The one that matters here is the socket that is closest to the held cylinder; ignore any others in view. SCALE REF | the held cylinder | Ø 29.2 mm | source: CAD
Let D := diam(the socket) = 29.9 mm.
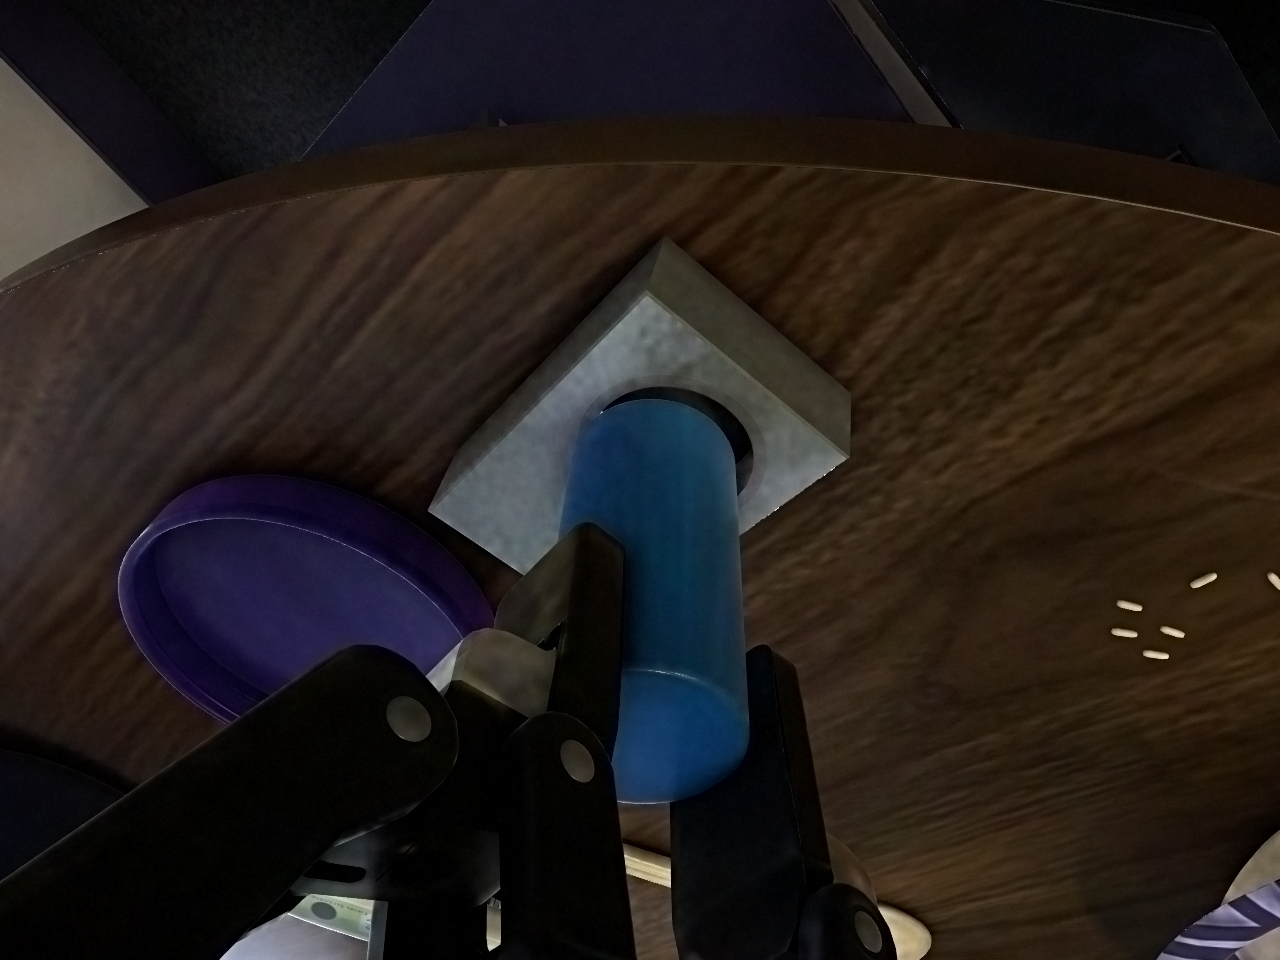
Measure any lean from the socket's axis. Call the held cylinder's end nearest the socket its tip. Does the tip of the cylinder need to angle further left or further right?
Further right
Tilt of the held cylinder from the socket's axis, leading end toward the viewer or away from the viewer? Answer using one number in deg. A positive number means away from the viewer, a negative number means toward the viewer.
4
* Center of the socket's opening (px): [670, 454]
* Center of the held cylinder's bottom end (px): [652, 465]
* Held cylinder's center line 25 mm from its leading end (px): [647, 560]
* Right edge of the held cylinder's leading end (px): [732, 478]
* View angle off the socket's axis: 40 degrees
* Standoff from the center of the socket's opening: 0.39 cm
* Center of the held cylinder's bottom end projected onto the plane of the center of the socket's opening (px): [656, 451]
